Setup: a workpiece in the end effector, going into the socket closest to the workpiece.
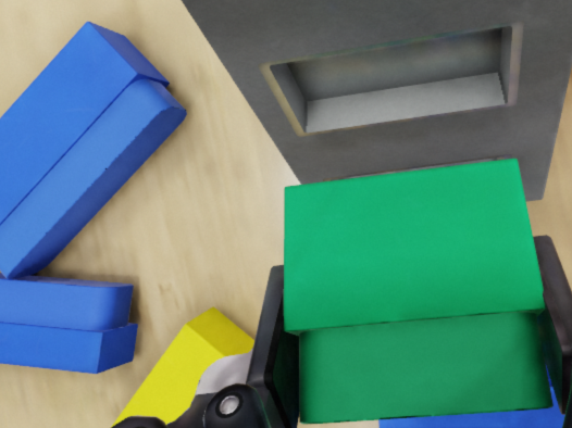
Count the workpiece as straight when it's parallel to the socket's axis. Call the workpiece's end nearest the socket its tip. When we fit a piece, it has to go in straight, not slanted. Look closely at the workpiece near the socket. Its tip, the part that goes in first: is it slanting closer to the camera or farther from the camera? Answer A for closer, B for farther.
A
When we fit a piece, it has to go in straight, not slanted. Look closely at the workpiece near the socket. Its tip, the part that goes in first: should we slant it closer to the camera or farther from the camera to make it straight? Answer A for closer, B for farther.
B
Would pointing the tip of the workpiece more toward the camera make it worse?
Yes
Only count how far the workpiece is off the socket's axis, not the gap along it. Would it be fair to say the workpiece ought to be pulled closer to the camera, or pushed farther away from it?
pulled
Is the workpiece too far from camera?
Yes
